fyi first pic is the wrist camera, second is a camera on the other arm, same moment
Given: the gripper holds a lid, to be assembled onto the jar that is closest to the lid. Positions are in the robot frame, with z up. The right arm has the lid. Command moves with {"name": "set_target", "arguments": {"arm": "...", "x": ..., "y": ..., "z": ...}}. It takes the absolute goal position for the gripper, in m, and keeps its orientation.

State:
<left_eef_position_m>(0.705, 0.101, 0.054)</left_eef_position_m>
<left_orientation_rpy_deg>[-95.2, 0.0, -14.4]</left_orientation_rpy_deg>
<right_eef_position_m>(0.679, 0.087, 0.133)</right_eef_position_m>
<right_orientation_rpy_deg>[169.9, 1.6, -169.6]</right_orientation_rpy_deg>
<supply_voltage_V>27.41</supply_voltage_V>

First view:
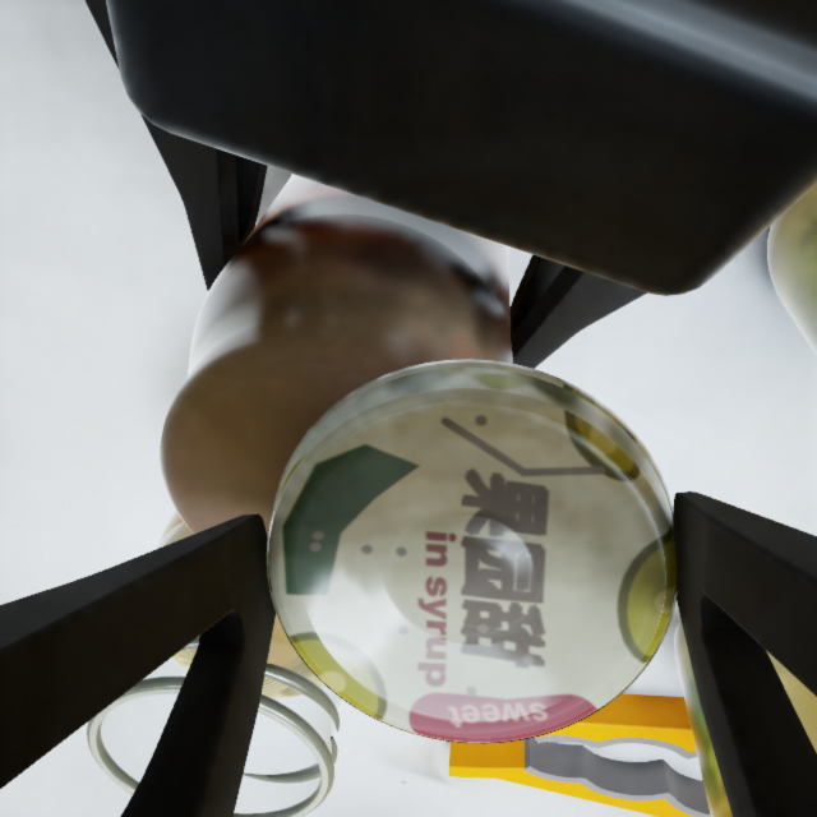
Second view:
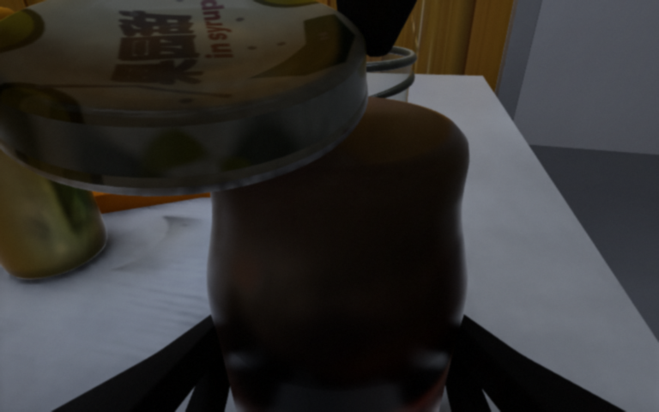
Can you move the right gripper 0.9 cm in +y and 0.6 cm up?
{"name": "set_target", "arguments": {"arm": "right", "x": 0.679, "y": 0.096, "z": 0.139}}

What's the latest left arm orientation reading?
[-95.2, 0.0, -14.4]

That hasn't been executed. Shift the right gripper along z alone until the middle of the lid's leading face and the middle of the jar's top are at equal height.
{"name": "set_target", "arguments": {"arm": "right", "x": 0.679, "y": 0.087, "z": 0.124}}
